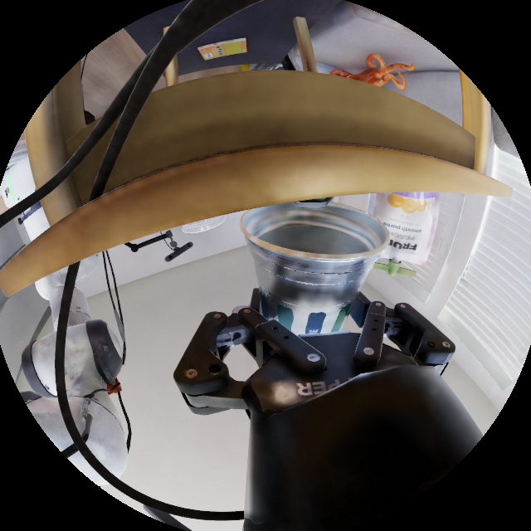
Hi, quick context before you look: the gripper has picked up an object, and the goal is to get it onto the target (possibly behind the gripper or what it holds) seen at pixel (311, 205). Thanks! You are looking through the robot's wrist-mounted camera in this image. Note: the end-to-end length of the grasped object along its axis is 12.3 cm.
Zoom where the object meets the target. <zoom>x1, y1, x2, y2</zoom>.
<zoom>190, 80, 460, 350</zoom>
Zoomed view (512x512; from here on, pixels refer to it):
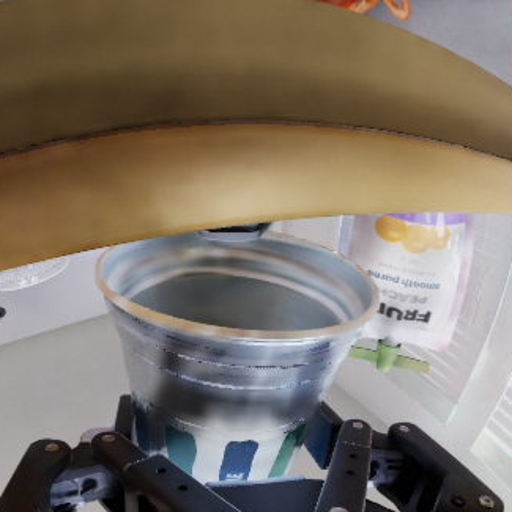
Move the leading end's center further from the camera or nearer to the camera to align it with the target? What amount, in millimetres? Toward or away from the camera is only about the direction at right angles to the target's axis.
1.9 mm further
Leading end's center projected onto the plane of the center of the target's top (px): (238, 239)
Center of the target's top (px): (230, 237)
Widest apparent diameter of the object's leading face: 288 px
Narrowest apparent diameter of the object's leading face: 106 px
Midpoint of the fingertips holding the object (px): (215, 404)
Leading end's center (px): (239, 259)
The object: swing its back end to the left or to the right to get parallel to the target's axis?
Right
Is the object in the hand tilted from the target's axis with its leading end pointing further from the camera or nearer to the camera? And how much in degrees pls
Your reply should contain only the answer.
2° further
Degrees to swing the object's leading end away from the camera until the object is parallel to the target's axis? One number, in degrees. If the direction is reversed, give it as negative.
-2
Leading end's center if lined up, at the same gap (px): (231, 257)
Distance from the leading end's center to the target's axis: 3.3 mm
